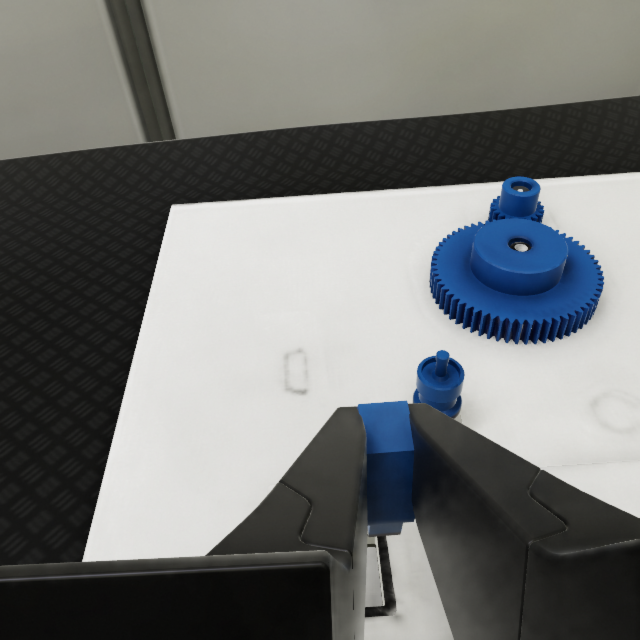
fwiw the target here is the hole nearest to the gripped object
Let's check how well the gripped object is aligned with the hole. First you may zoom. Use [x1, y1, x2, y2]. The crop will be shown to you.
[230, 280, 590, 640]
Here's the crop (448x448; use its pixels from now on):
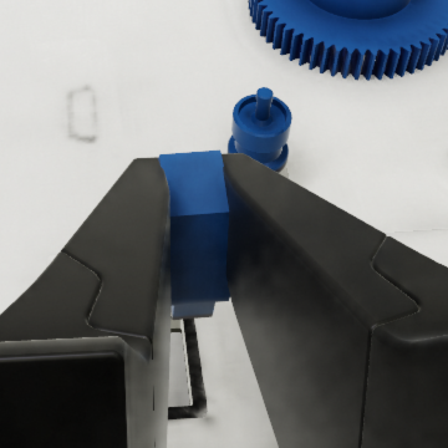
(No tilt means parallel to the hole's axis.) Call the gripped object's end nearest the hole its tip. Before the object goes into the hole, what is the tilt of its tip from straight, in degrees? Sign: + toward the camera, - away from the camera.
-6.7°
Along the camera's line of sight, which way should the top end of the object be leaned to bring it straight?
Away from the camera
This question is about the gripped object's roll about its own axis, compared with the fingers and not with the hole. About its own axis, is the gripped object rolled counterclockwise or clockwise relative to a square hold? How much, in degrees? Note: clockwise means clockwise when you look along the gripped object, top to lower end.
counterclockwise, 1.9°
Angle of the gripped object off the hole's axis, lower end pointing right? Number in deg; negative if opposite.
-2.4
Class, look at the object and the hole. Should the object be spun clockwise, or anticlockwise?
clockwise
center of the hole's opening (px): (168, 355)
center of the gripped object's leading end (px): (184, 263)
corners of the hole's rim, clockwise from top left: (145, 310), (182, 308), (193, 405), (153, 408)
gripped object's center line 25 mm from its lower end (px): (194, 188)
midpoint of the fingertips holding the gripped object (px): (180, 189)
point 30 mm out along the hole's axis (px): (168, 278)
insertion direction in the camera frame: [0.05, 0.72, 0.69]
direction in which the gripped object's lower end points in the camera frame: [0.02, 0.64, 0.77]
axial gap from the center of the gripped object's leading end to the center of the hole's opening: 35.2 mm
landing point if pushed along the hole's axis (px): (182, 357)
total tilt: 7.1°
